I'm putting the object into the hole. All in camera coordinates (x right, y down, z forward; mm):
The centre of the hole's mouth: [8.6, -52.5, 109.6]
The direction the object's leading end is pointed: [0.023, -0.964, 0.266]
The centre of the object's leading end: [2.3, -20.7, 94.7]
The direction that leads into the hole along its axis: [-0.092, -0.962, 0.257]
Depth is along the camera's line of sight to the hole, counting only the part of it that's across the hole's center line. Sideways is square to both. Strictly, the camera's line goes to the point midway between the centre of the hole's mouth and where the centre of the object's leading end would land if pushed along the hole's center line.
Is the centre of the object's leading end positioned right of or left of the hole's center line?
left
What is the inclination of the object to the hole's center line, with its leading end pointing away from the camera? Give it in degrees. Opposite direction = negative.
1.3
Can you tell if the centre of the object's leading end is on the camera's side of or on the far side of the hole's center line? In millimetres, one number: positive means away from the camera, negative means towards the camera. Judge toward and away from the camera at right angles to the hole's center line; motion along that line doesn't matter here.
-7.3
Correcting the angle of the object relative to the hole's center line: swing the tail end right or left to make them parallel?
right
